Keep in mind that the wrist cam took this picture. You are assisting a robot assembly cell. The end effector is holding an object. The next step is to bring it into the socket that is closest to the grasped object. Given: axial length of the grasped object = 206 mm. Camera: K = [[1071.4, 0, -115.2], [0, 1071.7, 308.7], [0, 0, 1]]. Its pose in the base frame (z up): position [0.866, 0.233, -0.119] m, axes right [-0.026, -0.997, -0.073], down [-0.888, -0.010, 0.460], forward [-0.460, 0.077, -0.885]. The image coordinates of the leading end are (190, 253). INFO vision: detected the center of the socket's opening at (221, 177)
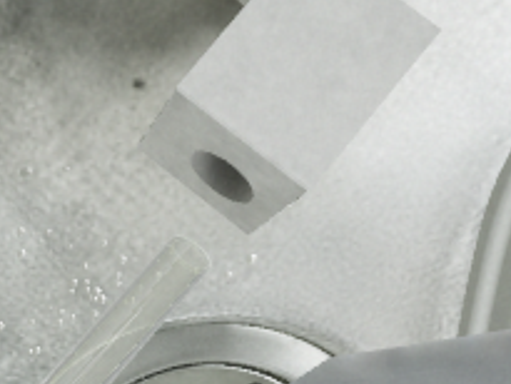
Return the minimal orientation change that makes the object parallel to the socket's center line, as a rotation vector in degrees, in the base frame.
[-3, -7, 5]

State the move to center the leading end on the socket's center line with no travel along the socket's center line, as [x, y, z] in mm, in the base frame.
[2.6, 3.9, -1.8]

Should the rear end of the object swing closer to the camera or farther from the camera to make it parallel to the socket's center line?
farther

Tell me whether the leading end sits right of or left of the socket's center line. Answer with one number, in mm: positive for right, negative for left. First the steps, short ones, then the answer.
Leading end at (190, 253), socket at (221, 177)
Gap along the axis ≈ 16.8 mm
Pushed straight in, it lands at (241, 192)
Its miss has a component of 24.9 px right
Scale that way ≈ 4.95 px/mm
Offset = 24.9 / 4.95 = 5.0 mm
Answer: 5.0

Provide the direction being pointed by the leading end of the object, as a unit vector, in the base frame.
[0.48, -0.65, -0.60]

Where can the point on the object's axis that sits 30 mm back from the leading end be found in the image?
(98, 357)

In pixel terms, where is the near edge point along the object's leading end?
(199, 243)

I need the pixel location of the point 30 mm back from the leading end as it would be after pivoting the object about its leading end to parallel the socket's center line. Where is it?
(98, 365)

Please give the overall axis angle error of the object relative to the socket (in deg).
9°
